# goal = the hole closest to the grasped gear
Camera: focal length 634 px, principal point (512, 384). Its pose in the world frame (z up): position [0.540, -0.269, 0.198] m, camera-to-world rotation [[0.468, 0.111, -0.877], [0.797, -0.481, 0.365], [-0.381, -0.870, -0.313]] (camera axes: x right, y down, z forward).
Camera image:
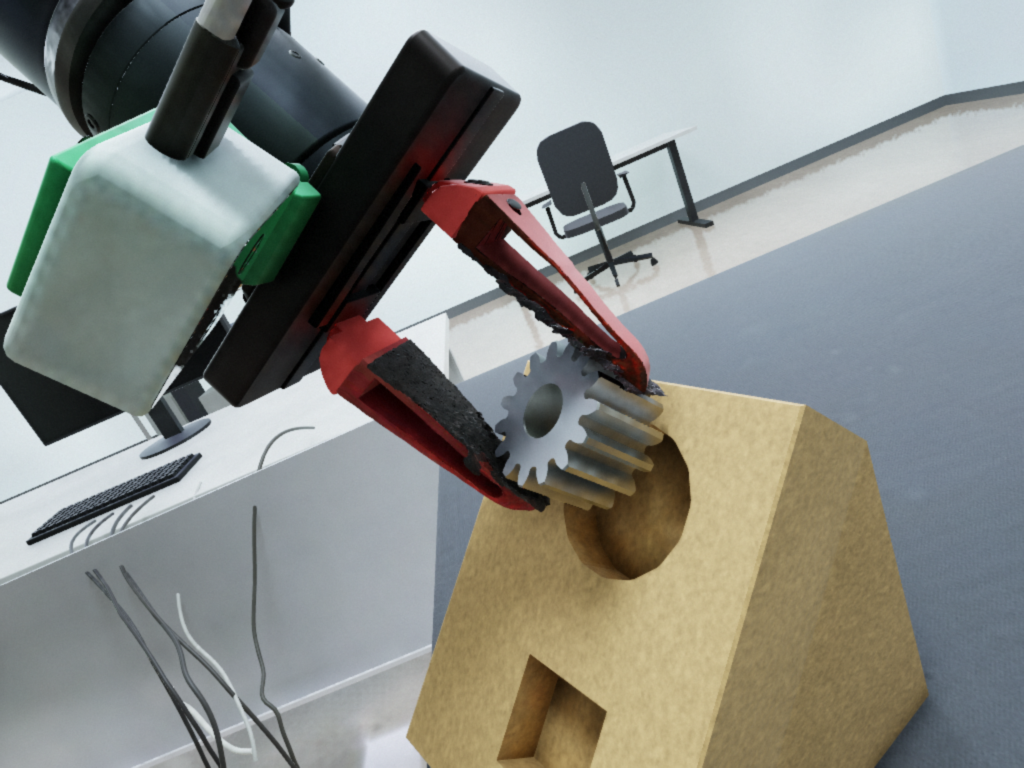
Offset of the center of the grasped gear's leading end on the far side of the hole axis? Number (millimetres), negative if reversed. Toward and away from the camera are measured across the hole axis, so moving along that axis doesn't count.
8.7
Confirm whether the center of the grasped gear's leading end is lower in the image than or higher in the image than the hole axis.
Higher
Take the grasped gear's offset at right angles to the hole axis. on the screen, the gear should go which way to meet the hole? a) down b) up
a
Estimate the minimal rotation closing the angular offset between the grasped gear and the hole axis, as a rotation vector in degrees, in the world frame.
[3, 4, 3]
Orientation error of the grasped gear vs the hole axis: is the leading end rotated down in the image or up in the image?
Down
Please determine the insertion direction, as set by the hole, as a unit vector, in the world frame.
[-0.16, 0.67, -0.72]
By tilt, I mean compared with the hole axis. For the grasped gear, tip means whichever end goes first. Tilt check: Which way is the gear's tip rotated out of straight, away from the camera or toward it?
The tip is rotated 5° toward the camera.
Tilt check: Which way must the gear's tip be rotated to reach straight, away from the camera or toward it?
The tip must be rotated 5° away from the camera.
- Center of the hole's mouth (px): (621, 497)
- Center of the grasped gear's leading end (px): (606, 439)
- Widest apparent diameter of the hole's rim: 161 px
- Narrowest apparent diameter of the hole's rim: 124 px
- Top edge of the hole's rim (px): (645, 421)
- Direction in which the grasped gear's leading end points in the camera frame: [0.77, 0.35, 0.54]
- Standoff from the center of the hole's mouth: 3.7 mm
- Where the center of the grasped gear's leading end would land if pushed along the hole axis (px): (614, 442)
